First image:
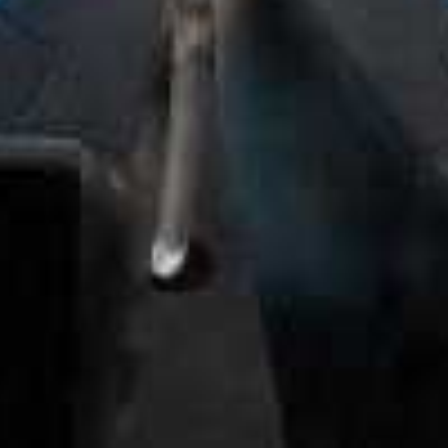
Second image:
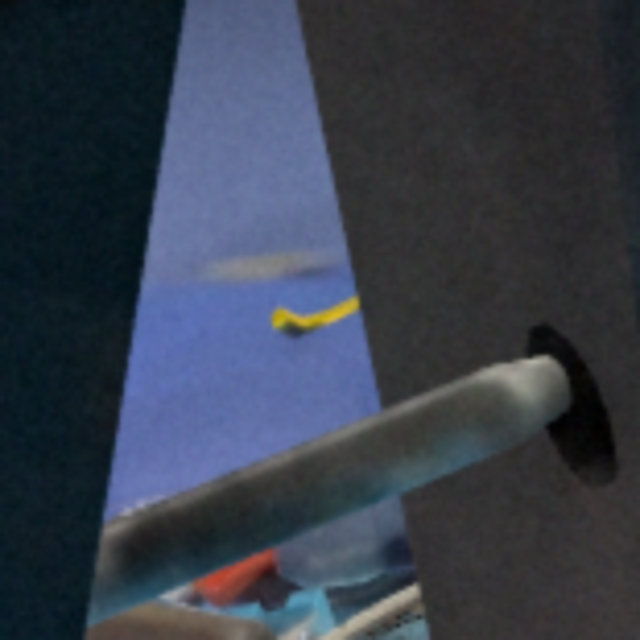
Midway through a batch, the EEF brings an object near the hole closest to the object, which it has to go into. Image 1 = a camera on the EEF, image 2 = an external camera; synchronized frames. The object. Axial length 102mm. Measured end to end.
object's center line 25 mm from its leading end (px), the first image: [182, 69]
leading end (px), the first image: [163, 264]
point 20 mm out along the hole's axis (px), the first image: [223, 107]
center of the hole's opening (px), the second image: [571, 408]
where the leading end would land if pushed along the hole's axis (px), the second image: [567, 377]
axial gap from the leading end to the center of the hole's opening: 1.0 mm
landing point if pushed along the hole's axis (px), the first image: [161, 271]
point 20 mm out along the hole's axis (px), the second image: [261, 541]
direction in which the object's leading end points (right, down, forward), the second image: [0.78, -0.41, 0.47]
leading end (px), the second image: [553, 383]
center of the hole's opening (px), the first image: [167, 259]
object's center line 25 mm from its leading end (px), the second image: [187, 550]
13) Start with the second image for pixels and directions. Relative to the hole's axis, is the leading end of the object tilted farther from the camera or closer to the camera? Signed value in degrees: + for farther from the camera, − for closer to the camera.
12
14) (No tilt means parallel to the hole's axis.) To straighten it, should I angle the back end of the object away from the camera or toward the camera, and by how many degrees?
Away from the camera, 12 degrees
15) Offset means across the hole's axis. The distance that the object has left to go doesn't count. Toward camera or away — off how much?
1.5 mm toward the camera.
